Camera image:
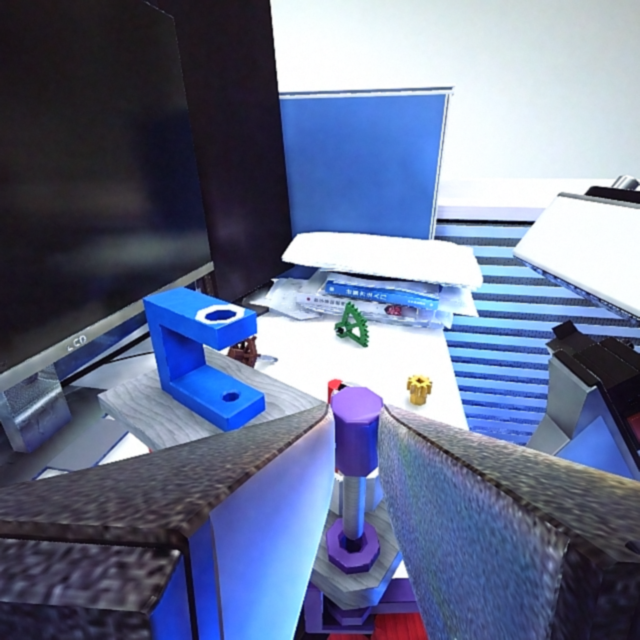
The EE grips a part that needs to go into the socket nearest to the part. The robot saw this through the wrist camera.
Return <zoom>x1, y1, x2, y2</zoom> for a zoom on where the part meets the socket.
<zoom>300, 460, 420, 580</zoom>
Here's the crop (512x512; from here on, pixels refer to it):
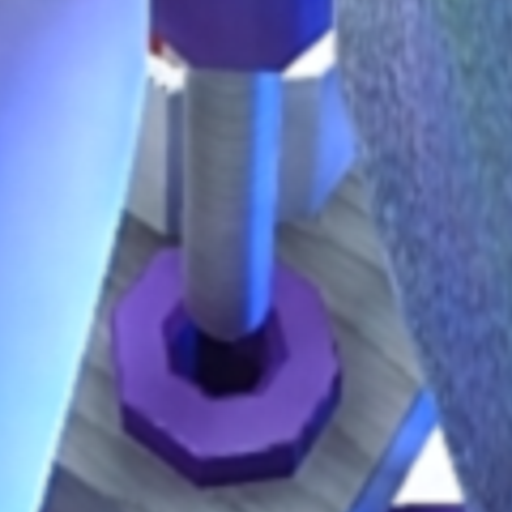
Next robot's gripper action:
Tilt the part's top 8° away from the camera, pivoting on its bottom. Move the part 0.6 mm towards the camera. Then push it straight in.
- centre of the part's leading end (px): [224, 317]
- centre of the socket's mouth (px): [224, 339]
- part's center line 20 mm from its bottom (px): [229, 173]
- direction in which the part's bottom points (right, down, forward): [0.03, 0.85, 0.53]
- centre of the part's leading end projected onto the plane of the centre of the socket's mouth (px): [224, 333]
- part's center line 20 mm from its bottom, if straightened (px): [233, 142]
